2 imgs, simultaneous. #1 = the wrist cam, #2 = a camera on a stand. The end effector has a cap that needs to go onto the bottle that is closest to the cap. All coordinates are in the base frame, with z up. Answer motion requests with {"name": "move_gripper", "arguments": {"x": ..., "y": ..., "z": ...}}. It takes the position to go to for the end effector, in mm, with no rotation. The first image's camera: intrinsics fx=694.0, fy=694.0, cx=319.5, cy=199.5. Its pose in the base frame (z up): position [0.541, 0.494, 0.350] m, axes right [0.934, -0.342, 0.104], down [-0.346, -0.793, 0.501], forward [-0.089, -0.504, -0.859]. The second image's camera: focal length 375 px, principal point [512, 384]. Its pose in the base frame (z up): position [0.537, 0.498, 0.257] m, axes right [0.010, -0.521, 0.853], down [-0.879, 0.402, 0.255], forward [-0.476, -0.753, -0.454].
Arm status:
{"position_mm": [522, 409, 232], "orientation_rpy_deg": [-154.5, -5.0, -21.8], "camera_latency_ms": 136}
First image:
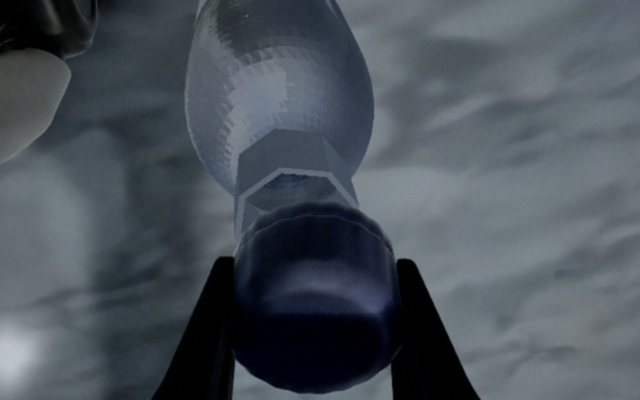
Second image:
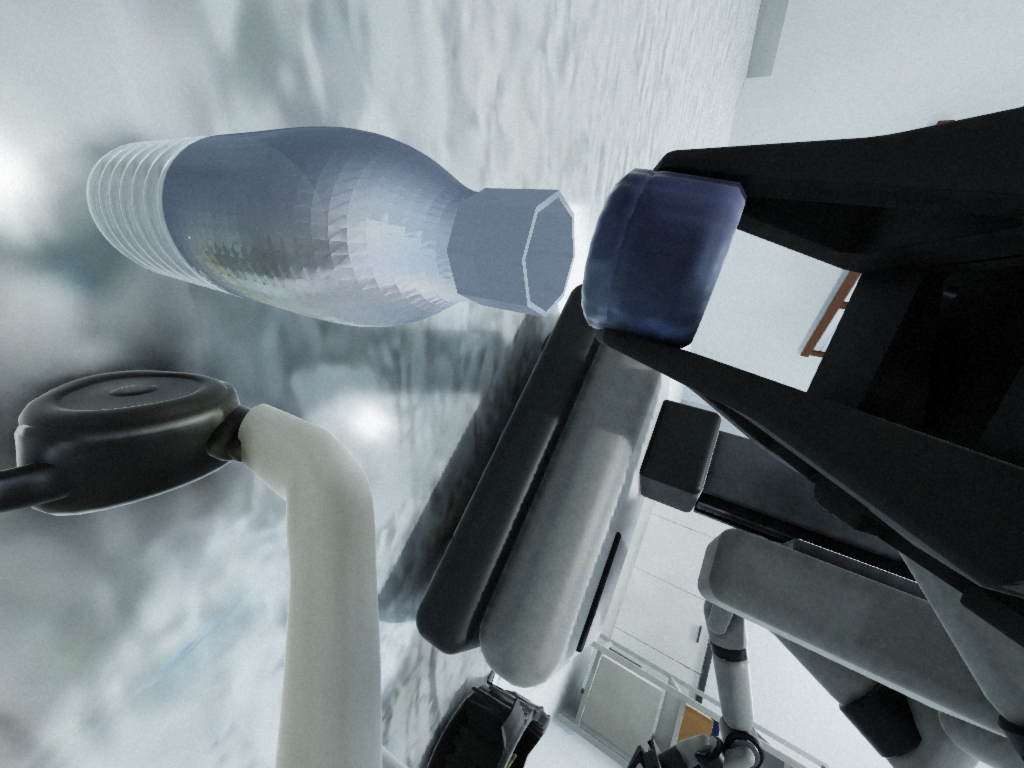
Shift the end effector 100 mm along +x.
{"name": "move_gripper", "arguments": {"x": 622, "y": 409, "z": 232}}
